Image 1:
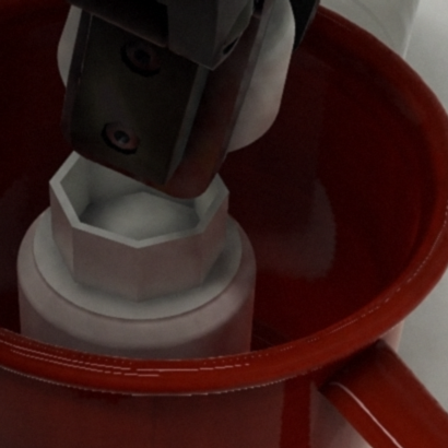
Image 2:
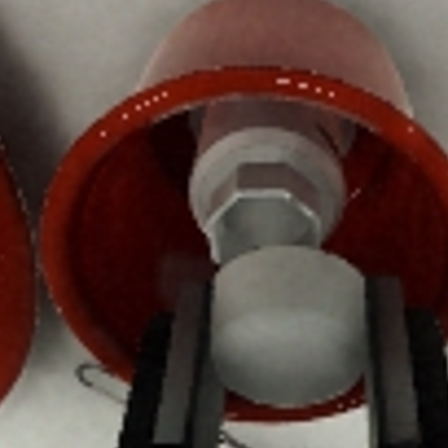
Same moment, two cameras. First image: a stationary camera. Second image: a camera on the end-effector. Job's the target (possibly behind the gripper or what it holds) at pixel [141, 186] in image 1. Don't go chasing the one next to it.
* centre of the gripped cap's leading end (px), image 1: (172, 73)
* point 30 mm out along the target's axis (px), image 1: (143, 28)
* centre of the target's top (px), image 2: (265, 239)
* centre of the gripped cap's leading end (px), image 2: (290, 302)
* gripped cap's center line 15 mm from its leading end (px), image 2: (288, 365)
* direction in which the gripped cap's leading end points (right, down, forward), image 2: [0.01, -0.77, 0.64]
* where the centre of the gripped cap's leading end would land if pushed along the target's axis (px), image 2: (291, 246)
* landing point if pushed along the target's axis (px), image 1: (170, 169)

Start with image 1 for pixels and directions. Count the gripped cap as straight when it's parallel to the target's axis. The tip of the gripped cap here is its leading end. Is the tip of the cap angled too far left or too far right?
Too far left

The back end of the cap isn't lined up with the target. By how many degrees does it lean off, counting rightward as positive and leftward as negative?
+9°

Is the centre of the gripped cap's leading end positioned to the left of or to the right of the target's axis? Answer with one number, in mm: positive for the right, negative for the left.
4.1

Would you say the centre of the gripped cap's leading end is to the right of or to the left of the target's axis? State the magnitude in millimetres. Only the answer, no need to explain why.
right, 4.1 mm

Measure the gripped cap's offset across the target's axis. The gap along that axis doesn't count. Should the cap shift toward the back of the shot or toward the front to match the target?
Toward the front

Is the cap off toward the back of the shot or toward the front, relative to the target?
Toward the back

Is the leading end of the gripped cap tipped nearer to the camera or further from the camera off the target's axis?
further

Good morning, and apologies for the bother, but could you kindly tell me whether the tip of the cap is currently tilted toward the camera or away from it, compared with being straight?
Away

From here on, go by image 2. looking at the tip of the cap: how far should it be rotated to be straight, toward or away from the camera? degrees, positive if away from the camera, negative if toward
+11°

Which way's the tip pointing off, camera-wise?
Toward the camera.

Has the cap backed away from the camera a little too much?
Yes

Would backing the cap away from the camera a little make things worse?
Yes
